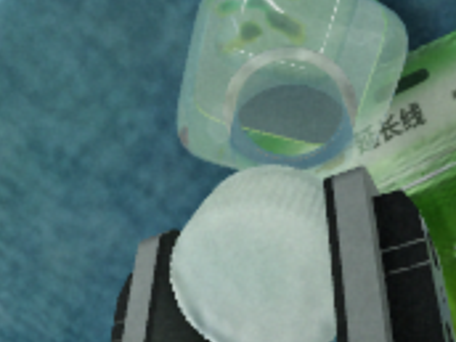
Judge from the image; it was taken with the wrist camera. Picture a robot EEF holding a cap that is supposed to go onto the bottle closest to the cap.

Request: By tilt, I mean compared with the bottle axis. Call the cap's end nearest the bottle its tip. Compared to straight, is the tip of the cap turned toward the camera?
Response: No

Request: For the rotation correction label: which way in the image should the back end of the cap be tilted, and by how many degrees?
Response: Right, 10.9°

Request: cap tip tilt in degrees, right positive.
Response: 10.9

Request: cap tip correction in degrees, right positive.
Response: -10.9

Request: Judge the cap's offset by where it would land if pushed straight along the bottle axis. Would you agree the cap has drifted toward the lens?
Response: No

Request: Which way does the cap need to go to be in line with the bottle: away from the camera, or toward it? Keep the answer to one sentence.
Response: It needs to go toward the camera.

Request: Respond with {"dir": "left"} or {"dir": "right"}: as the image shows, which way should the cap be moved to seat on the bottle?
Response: {"dir": "right"}
